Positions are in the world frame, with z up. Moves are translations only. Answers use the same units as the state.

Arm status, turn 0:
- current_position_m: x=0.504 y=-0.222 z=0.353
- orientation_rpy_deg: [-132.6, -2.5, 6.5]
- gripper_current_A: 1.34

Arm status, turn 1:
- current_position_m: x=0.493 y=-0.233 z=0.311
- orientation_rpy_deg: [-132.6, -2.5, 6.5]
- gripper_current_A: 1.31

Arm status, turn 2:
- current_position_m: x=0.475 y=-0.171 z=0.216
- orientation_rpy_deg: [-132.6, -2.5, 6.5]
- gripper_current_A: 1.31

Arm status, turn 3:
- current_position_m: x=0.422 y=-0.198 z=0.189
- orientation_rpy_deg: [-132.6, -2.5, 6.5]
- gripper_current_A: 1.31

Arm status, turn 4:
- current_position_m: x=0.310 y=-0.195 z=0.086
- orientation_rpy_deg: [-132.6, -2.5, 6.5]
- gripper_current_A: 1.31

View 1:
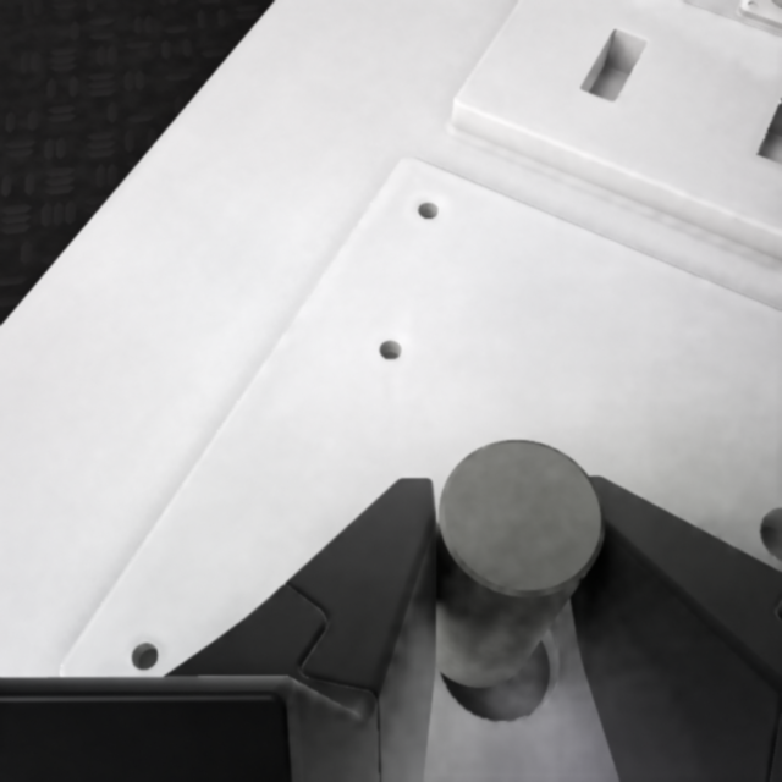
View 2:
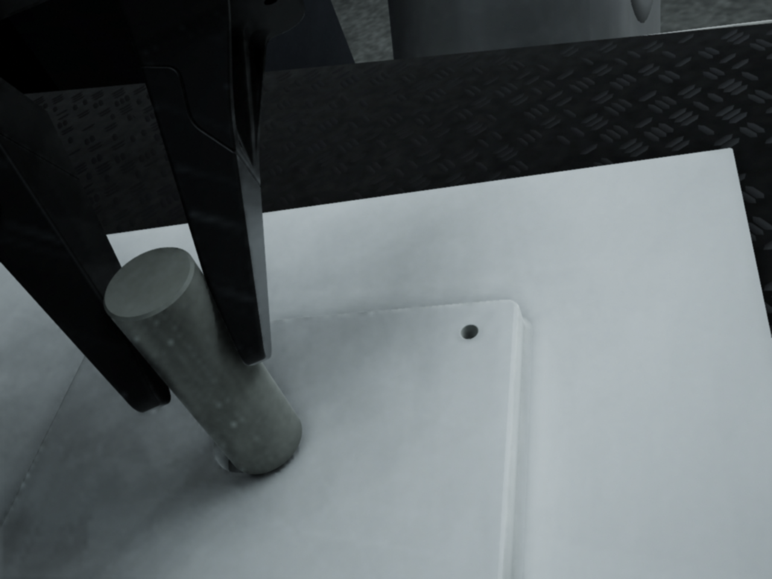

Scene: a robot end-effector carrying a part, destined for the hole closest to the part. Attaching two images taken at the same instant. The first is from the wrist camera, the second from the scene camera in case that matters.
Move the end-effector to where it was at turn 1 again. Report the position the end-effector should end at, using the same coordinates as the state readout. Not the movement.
x=0.493 y=-0.233 z=0.311
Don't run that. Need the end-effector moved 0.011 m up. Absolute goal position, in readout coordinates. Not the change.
x=0.310 y=-0.195 z=0.097
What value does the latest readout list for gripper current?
1.31 A
